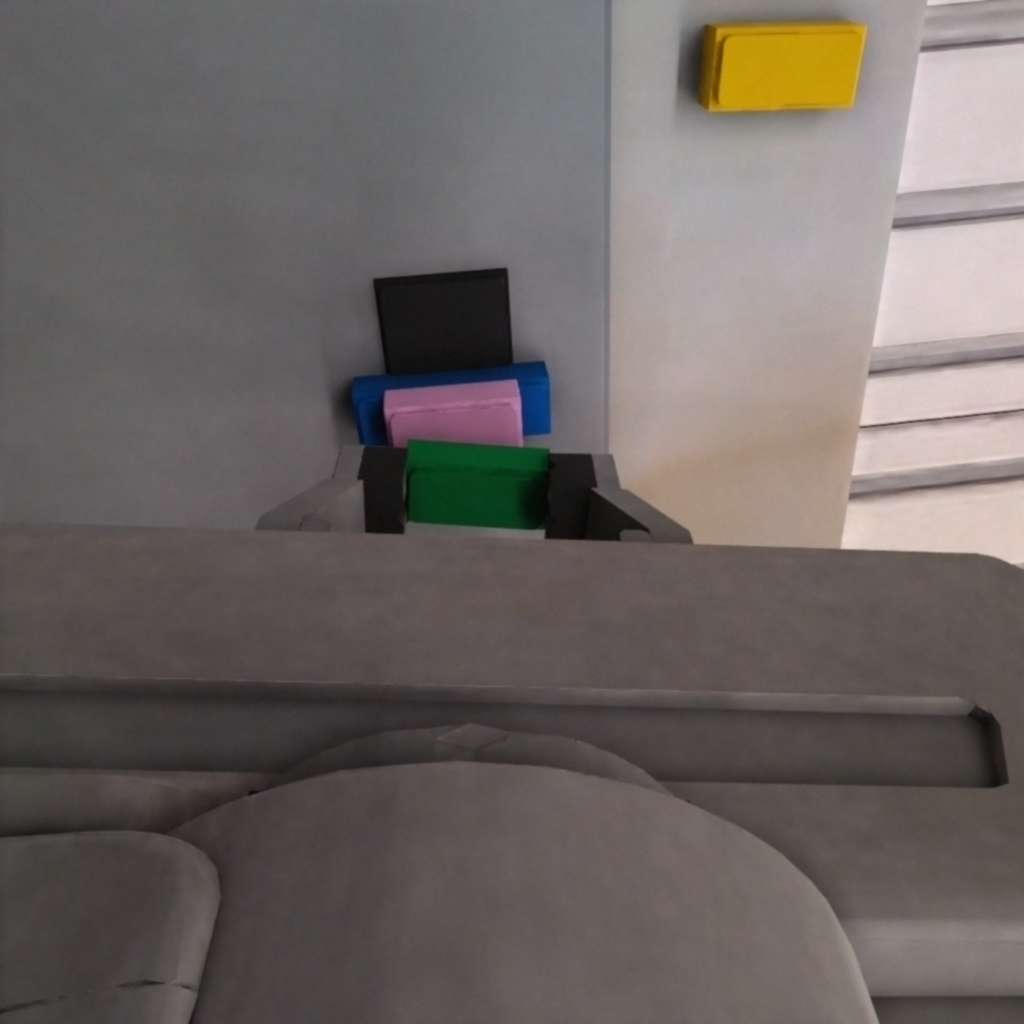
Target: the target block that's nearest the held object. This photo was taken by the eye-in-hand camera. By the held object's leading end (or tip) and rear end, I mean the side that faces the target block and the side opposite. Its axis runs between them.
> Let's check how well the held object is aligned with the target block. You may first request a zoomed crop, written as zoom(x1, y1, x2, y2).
zoom(330, 310, 630, 610)
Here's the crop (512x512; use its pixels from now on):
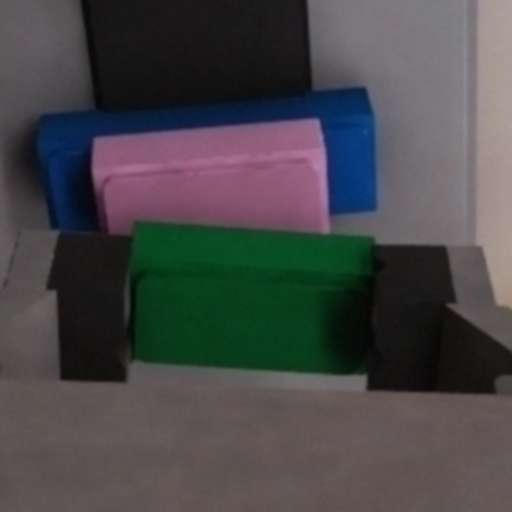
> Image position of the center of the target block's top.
(213, 216)
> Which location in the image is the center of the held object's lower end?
(251, 278)
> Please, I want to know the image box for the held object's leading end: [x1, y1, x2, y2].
[130, 219, 376, 335]
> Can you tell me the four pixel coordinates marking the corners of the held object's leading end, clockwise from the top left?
(133, 219), (376, 236), (363, 335), (130, 319)
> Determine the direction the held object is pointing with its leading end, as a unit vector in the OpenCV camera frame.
[-0.01, -0.58, 0.82]
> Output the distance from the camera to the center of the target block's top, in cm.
21.7 cm
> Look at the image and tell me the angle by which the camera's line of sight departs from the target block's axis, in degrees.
29
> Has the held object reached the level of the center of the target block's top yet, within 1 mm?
No
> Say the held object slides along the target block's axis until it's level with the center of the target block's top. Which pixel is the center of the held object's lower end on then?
(246, 239)
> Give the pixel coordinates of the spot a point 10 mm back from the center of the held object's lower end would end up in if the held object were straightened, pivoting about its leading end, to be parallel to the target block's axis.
(256, 318)
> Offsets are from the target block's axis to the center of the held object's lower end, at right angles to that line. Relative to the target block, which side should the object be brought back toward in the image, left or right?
Left
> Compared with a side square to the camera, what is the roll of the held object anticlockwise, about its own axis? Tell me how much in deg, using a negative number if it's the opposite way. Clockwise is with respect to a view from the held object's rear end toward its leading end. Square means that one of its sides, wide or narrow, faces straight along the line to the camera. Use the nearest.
-2
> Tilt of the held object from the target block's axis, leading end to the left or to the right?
Right
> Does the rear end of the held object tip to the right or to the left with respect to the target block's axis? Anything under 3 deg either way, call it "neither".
Left
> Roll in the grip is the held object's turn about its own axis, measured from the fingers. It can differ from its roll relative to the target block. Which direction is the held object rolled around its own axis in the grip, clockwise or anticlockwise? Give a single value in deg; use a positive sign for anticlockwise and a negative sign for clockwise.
-2
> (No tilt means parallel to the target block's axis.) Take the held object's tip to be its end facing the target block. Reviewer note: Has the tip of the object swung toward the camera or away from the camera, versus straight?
The tip has swung 2° toward the camera.
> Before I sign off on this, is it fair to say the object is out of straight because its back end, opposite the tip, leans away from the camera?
Yes
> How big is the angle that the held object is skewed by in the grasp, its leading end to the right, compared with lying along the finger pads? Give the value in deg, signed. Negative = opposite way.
0
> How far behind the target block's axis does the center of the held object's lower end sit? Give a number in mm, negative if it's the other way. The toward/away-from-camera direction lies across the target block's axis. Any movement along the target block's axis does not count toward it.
+4
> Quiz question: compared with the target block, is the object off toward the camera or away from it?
Away from it
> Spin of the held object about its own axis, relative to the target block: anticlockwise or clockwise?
Clockwise
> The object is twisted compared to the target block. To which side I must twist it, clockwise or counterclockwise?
Counterclockwise
